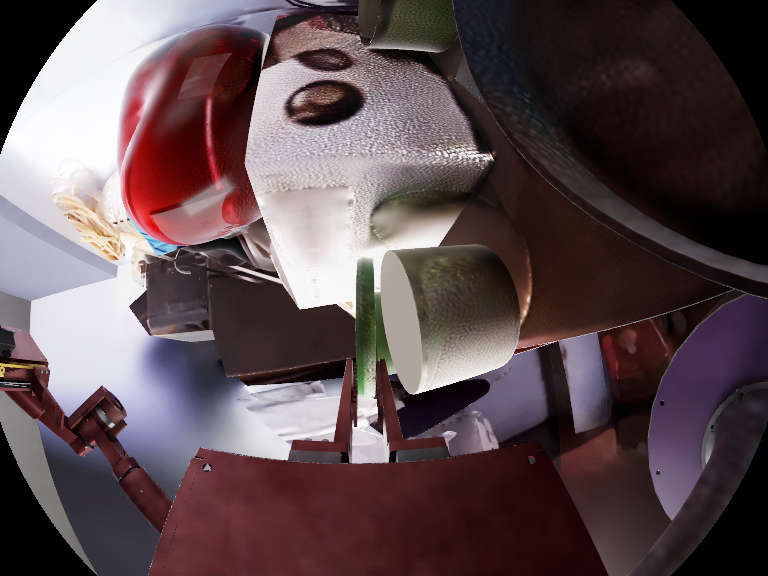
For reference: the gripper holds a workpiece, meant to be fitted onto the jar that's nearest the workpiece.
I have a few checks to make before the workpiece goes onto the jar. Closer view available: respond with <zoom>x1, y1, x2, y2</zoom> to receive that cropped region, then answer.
<zoom>240, 210, 540, 510</zoom>
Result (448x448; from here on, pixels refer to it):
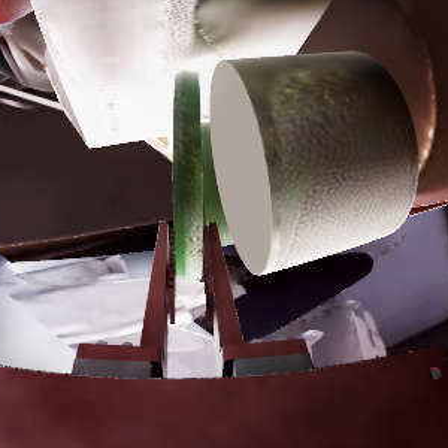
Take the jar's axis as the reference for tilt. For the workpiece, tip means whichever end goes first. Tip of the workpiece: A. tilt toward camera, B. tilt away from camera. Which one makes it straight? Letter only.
B
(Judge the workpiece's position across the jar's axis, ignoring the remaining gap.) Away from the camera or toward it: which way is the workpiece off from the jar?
away
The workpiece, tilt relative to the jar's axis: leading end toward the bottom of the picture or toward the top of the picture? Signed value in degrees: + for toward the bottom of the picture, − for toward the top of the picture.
+9
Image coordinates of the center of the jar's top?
(234, 168)
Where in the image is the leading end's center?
(198, 175)
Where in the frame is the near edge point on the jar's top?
(266, 163)
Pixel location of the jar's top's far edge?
(214, 172)
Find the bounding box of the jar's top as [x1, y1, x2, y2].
[209, 59, 272, 275]
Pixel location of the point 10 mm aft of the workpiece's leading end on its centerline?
(181, 175)
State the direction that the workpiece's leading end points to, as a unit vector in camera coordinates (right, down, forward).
[1.00, -0.01, 0.07]
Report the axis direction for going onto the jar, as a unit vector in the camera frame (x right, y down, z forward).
[0.97, -0.14, 0.20]
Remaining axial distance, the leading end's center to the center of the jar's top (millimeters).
14 mm
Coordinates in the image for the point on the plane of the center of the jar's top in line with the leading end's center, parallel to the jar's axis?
(223, 171)
